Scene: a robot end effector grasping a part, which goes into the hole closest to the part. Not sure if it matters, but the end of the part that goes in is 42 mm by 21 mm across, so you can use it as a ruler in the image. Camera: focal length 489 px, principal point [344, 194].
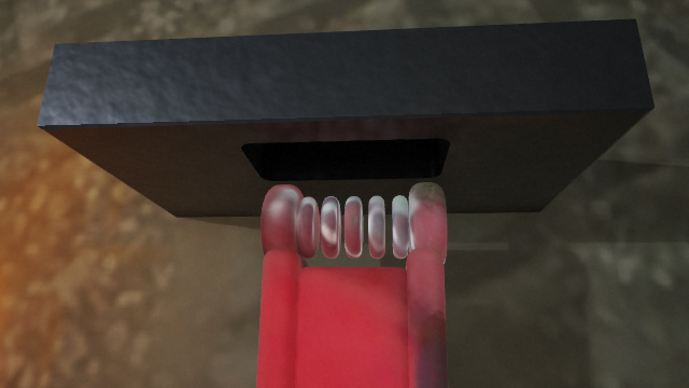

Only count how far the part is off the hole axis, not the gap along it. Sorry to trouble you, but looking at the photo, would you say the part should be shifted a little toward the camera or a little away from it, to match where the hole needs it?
toward
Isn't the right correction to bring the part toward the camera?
Yes
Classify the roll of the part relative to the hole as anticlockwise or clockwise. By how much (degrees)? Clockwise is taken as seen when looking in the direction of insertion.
1° anticlockwise
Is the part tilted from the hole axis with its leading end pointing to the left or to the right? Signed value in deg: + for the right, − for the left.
0
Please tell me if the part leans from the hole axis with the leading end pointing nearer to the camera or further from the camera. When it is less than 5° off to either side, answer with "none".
none
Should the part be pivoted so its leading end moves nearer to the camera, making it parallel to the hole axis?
No
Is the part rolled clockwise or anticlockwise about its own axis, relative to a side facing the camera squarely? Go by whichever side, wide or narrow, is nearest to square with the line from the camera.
Anticlockwise
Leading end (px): [355, 185]
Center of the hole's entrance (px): [347, 162]
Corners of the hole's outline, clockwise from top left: [237, 143], [452, 138], [439, 177], [263, 181]
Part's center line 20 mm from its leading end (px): [354, 267]
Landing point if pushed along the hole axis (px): [355, 174]
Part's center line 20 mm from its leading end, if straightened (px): [355, 266]
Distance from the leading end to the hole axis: 8.4 mm
